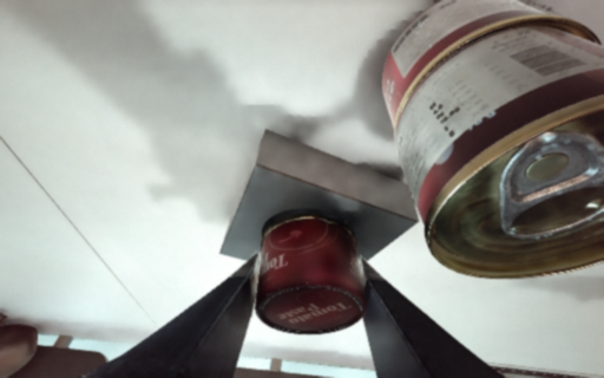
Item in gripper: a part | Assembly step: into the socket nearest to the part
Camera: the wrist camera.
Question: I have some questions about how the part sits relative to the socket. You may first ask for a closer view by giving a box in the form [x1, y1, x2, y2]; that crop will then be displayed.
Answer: [190, 180, 350, 340]
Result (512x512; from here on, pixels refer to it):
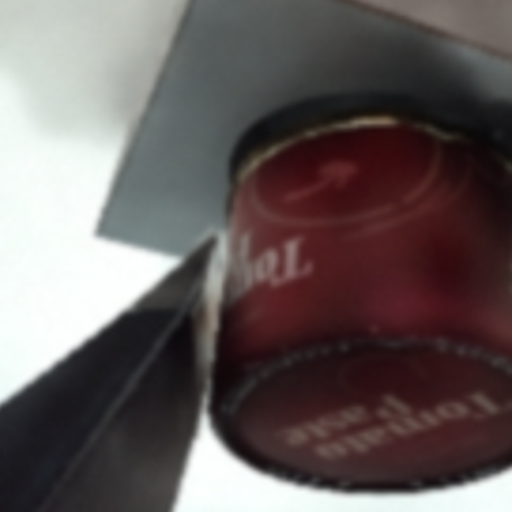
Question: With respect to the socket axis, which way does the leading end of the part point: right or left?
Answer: Left
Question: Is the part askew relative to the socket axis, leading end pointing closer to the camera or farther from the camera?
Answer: Farther
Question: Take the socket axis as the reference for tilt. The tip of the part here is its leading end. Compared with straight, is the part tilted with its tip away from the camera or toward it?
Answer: It's tilted with its tip away from the camera.
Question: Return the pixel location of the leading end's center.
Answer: (379, 209)
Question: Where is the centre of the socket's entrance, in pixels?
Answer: (377, 187)
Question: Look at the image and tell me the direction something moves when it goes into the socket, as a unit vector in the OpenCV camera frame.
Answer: [0.06, -0.72, 0.69]
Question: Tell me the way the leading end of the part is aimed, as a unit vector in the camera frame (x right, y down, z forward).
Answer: [-0.01, -0.65, 0.76]
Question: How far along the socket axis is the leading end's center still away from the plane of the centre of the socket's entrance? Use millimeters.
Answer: 5 mm
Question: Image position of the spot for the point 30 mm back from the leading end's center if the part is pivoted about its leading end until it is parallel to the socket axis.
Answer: (370, 377)
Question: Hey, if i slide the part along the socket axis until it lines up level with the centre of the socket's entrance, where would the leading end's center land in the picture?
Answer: (380, 187)
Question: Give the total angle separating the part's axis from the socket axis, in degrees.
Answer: 7.1°
